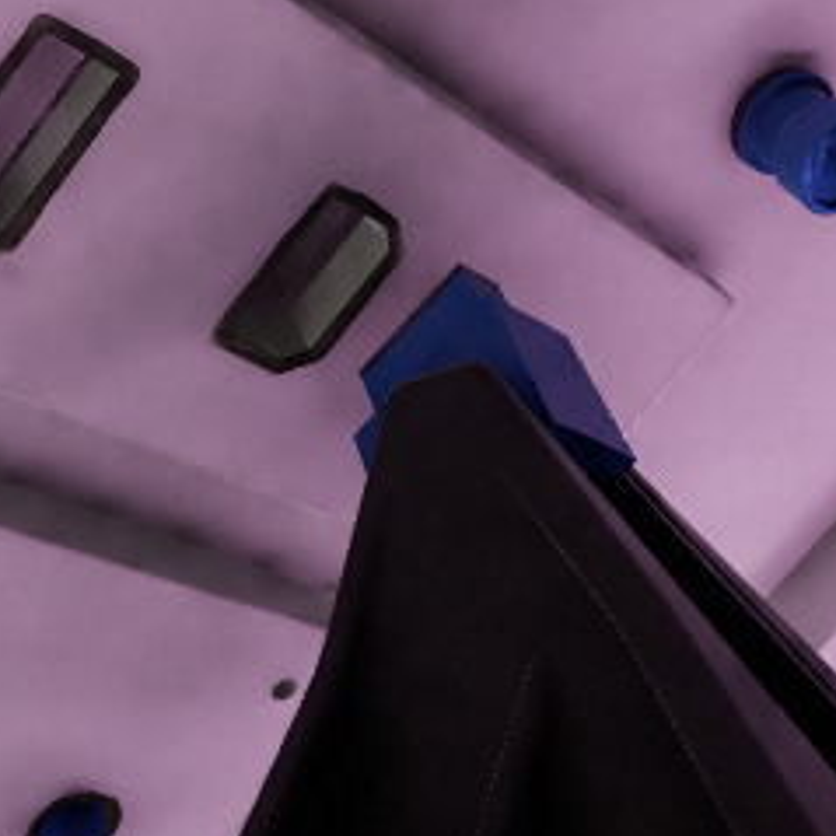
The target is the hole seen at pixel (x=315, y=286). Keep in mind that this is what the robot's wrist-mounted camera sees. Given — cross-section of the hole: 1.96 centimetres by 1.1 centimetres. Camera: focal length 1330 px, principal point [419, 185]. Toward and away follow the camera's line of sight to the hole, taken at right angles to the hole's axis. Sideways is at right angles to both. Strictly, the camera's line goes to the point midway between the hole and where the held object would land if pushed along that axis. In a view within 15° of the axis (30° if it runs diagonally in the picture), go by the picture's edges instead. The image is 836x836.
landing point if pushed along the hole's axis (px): [401, 284]
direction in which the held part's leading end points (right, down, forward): [-0.29, -0.57, 0.77]
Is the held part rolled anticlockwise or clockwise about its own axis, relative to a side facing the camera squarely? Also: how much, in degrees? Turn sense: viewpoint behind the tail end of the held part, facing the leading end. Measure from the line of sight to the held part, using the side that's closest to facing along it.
anticlockwise, 29 degrees
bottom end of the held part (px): [434, 330]
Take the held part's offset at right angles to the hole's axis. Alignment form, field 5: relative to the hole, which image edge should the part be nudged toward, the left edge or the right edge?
Left edge
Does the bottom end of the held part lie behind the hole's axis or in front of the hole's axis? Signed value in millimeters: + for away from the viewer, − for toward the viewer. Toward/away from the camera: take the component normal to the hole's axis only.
+6.6
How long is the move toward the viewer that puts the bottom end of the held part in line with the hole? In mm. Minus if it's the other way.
+6.6
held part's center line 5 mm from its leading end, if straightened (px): [452, 357]
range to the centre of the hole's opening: 14.6 cm
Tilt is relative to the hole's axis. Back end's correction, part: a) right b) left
a
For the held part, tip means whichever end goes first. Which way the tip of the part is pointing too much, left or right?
It points too much to the right.
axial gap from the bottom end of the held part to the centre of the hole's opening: 9.4 mm
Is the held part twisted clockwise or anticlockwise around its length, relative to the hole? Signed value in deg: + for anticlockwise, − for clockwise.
+2
